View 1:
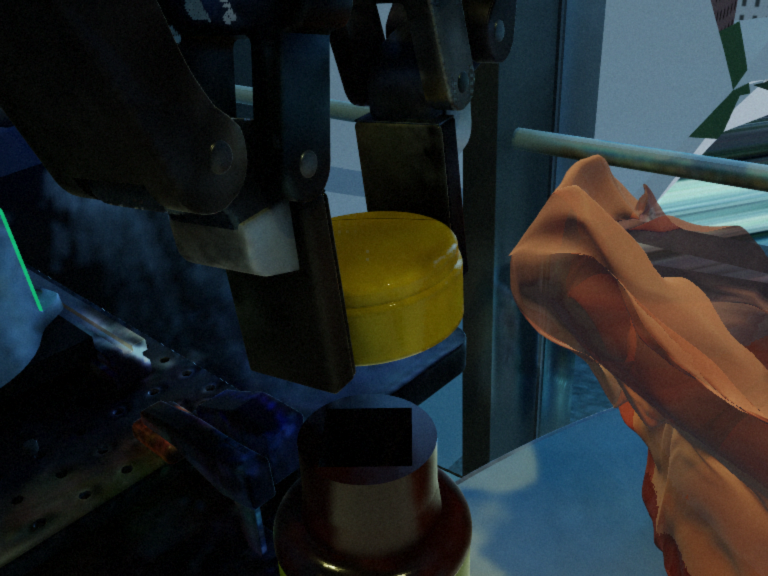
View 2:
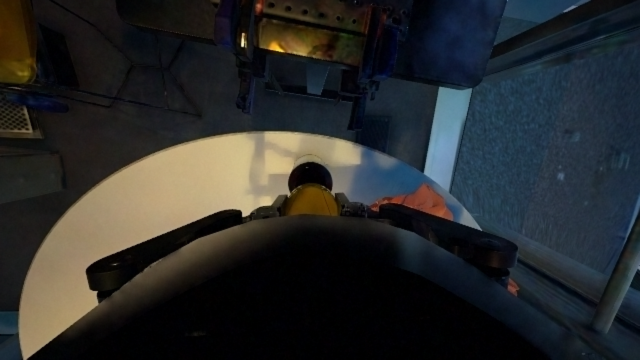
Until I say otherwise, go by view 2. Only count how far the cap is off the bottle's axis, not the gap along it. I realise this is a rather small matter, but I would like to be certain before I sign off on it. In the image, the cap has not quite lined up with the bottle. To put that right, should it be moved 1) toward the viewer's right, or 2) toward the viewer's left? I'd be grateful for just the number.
1

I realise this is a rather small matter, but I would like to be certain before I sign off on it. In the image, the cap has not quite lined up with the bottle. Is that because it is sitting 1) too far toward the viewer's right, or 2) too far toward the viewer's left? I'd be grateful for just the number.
2

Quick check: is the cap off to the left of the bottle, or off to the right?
It's off to the left.

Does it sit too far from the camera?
Yes.

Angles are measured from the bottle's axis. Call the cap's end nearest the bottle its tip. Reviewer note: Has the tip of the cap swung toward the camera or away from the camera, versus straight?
The tip has swung 5° away from the camera.
